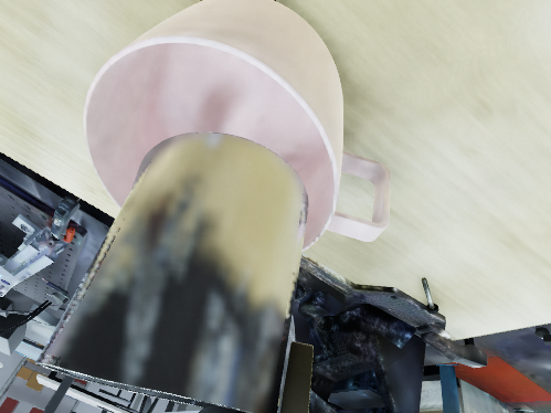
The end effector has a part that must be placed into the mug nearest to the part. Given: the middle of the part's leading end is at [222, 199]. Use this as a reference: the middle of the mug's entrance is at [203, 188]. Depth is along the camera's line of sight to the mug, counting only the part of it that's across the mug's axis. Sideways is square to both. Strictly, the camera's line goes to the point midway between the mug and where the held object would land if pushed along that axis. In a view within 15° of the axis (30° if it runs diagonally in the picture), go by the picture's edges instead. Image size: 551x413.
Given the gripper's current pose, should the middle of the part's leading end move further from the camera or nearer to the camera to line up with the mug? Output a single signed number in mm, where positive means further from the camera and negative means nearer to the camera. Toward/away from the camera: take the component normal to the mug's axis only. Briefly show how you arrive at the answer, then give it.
Leading end at [222, 199], mug at [203, 188]
Gap along the axis ≈ 9.7 mm
Pushed straight in, it lands at [228, 186]
Its miss has a component of 14.3 px nearer to the camera
Scale that way ≈ 1.53 px/mm
Offset = 14.3 / 1.53 = 9.3 mm
Answer: +9.3

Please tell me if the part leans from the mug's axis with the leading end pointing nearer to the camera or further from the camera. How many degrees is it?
Nearer, 5°

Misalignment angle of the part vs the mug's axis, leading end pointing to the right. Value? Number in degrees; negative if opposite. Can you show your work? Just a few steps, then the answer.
Leading end at [222, 199]
50 mm back along its center line: [197, 302]
If it were straight, that would be at [179, 290]
The difference has a component of 22.1 px to the right
At about 2.69 px/mm, that's 22.1 / 2.69 = 8.2 mm
Its rear end leans asin(8.2 / 50) = 9° that way, so its leading end points to the left
Answer: -9
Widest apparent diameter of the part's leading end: 171 px
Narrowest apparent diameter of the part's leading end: 110 px
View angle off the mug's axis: 45°
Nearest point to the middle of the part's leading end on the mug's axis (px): [196, 201]
